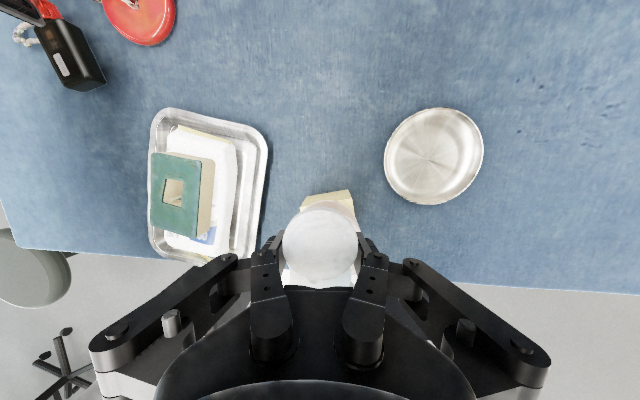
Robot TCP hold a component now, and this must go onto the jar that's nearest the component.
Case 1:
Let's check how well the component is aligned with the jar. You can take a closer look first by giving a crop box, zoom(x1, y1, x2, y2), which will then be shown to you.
zoom(210, 110, 420, 320)
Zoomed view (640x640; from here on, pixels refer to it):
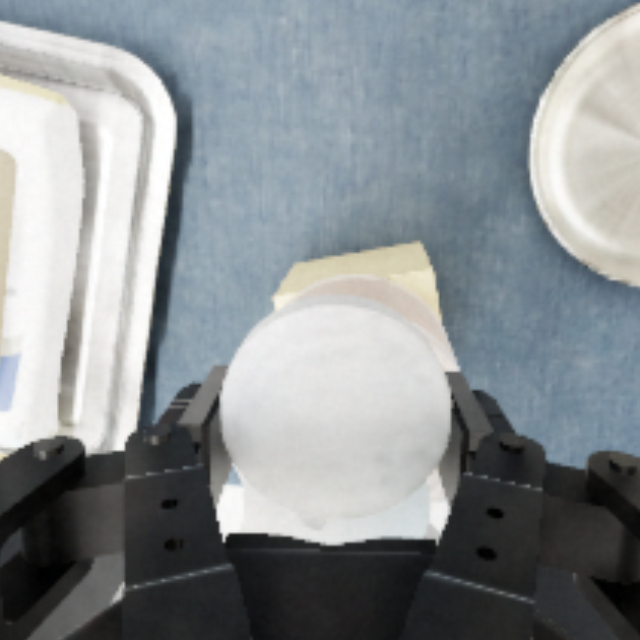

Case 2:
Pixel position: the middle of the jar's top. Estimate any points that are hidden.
[335, 504]

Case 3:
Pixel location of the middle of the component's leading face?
[336, 398]

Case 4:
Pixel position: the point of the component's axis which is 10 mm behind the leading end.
[335, 418]

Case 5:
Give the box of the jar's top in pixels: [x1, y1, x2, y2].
[241, 416, 431, 584]

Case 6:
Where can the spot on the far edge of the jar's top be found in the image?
[325, 584]

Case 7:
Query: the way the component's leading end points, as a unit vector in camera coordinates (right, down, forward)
[0.01, -0.22, 0.97]

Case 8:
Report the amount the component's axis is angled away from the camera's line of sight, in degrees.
25.0°

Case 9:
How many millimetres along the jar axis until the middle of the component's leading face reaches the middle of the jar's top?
2.3 mm

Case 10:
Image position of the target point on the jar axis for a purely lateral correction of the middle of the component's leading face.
[335, 509]

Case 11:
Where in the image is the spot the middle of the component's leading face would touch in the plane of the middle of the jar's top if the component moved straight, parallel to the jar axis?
[336, 394]

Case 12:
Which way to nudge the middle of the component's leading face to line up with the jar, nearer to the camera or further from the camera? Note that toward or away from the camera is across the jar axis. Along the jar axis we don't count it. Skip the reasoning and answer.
Further

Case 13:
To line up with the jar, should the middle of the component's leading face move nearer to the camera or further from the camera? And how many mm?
Further, 29.9 mm

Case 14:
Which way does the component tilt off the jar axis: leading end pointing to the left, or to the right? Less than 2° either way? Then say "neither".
Left
